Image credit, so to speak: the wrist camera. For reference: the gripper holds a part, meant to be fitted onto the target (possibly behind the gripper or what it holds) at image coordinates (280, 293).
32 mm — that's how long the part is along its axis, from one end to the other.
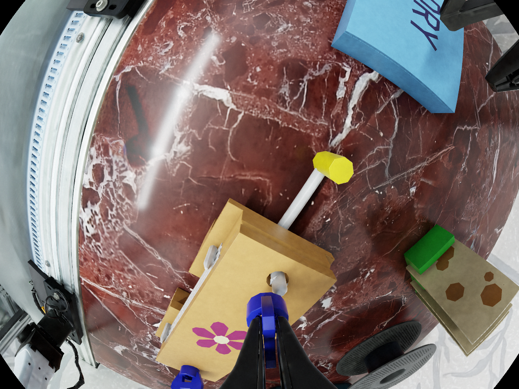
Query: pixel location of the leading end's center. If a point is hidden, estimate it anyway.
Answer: (266, 306)
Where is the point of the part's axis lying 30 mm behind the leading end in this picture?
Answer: (269, 348)
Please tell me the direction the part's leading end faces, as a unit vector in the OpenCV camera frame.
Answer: [-0.02, -0.18, 0.98]
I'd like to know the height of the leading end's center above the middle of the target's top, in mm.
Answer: 10.1 mm
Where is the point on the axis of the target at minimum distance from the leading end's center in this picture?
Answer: (282, 305)
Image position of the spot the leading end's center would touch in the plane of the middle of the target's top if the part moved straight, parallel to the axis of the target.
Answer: (265, 294)
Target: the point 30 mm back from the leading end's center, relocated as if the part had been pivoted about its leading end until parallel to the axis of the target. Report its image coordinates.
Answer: (269, 352)
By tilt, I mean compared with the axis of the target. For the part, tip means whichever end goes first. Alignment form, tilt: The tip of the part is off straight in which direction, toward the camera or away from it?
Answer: The tip is off straight by 6° away from the camera.
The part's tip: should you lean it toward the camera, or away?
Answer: toward
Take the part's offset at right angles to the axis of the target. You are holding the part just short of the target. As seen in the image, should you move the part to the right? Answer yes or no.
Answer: Yes
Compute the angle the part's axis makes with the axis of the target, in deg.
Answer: 6°
